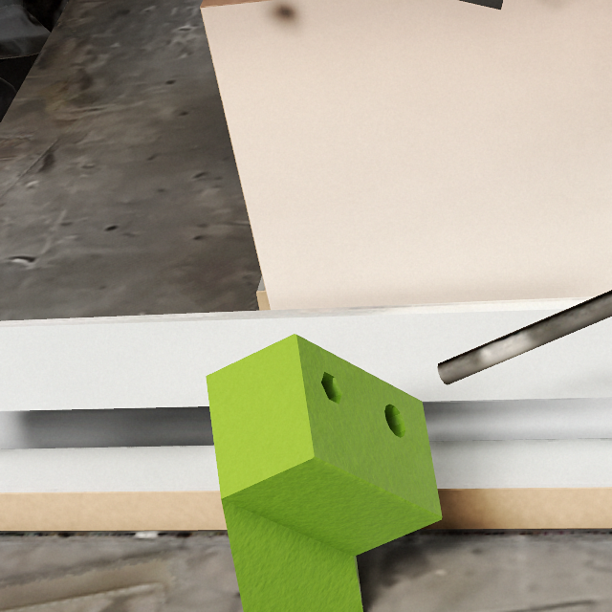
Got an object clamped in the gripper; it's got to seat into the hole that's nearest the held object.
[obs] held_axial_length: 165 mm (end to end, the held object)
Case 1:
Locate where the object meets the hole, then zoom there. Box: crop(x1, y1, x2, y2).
crop(320, 270, 550, 500)
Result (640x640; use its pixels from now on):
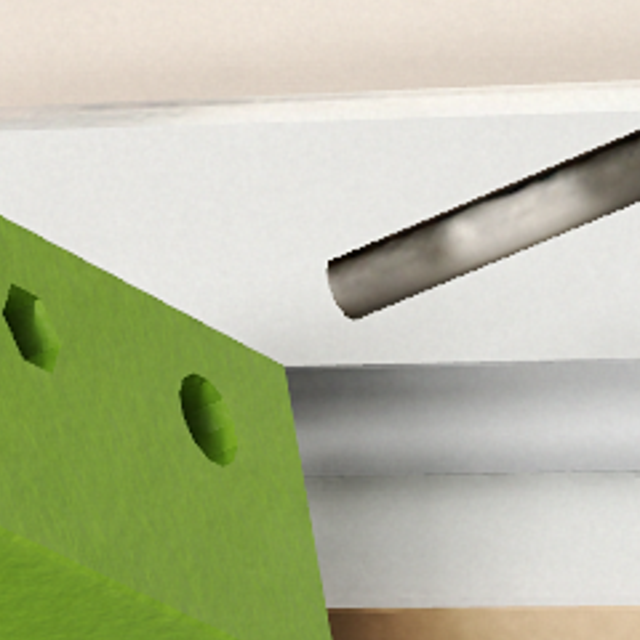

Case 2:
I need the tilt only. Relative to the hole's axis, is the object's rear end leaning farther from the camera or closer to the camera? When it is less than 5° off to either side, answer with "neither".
neither

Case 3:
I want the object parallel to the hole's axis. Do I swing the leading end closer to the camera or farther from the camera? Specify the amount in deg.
Farther, 1.4°

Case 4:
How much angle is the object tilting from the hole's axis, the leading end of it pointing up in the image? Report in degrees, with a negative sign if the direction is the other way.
1.4

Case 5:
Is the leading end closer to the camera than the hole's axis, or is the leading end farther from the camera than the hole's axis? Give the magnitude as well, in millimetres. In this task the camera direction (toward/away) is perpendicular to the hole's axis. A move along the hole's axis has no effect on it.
Closer, 1.3 mm
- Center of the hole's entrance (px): [208, 419]
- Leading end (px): [344, 289]
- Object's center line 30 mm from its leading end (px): [595, 184]
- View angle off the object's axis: 65.6°
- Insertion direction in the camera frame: [-0.79, 0.38, 0.47]
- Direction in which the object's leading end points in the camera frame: [-0.81, 0.37, 0.45]
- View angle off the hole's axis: 62.7°

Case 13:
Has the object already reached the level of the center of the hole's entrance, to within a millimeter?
No
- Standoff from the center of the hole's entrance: 21.1 mm
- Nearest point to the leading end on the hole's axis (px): [375, 345]
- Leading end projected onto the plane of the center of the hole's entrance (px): [177, 364]
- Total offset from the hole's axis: 6.7 mm
